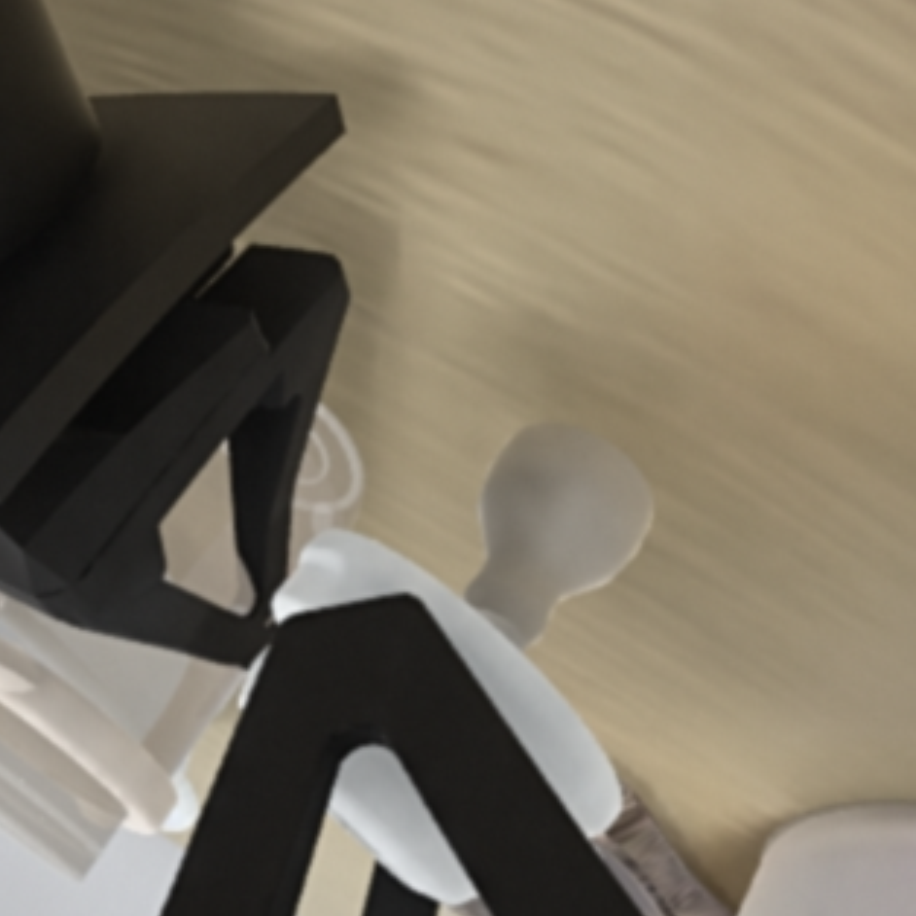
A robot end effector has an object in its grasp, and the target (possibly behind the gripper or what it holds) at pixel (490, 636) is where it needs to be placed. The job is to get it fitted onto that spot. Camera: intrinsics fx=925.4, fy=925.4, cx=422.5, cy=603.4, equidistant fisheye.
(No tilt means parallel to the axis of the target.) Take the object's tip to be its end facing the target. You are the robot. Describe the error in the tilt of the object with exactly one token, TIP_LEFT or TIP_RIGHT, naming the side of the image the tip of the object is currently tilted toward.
TIP_RIGHT
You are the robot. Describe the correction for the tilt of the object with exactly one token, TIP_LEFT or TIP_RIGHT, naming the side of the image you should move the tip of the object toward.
TIP_LEFT
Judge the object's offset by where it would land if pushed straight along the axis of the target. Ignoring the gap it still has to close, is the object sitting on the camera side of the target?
Yes
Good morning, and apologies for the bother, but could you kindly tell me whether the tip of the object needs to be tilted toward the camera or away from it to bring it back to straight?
Away
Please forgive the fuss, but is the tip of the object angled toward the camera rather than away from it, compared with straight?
Yes
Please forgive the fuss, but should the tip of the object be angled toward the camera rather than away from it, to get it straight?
No
